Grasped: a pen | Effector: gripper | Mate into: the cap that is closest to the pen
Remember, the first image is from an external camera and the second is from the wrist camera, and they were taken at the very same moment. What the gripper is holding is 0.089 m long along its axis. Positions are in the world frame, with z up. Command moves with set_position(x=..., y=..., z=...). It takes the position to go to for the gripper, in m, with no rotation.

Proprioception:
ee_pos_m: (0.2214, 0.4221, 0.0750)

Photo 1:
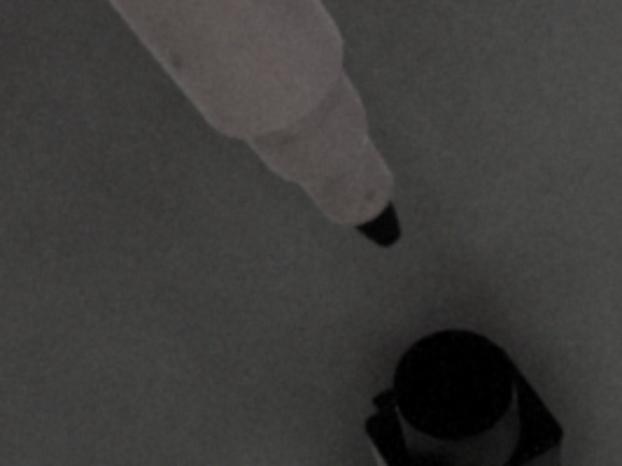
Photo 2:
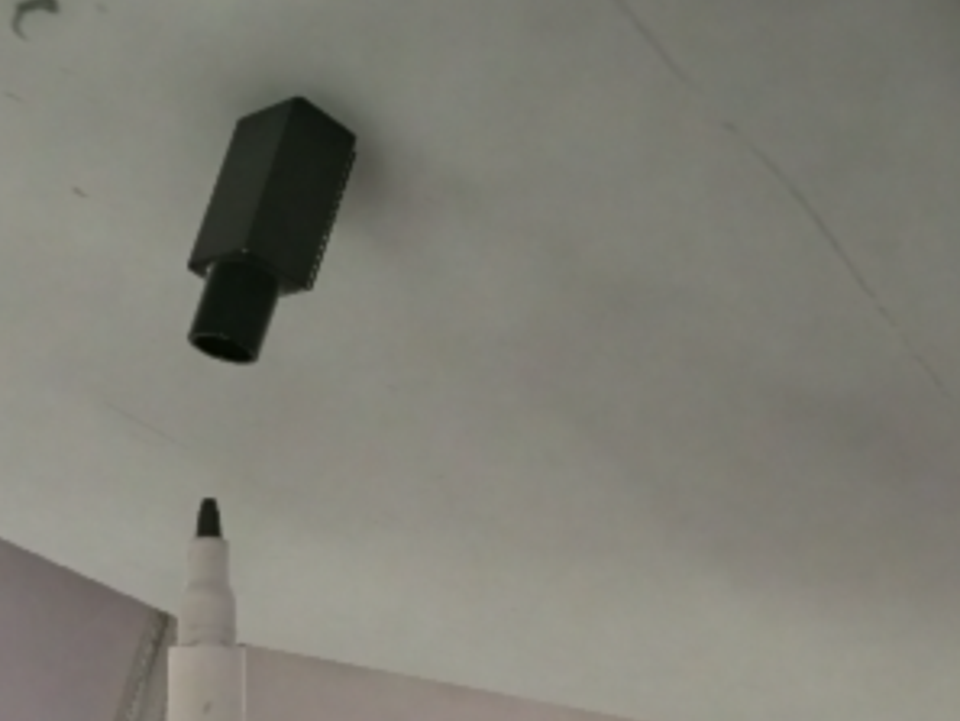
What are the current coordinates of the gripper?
(0.2214, 0.4221, 0.0750)
